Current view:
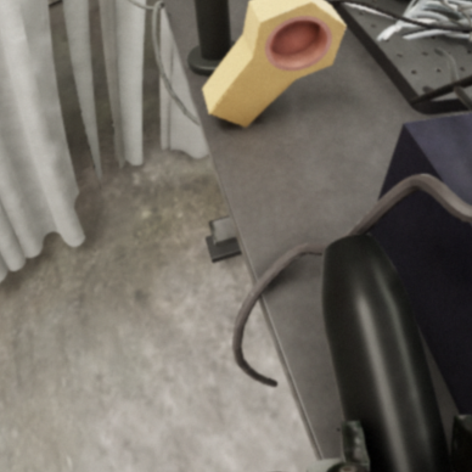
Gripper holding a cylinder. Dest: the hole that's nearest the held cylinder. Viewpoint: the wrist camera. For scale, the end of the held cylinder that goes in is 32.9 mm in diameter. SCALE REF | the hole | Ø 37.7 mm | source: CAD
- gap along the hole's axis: 148.0 mm
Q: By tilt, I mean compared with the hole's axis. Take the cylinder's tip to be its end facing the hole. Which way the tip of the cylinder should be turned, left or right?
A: It should be turned to the left.
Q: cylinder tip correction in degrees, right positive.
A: -6.8
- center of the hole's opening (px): [298, 44]
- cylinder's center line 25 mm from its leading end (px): [362, 296]
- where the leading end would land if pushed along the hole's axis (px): [267, 56]
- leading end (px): [349, 245]
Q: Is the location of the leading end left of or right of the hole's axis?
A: left
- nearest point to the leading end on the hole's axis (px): [393, 229]
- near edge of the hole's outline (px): [288, 23]
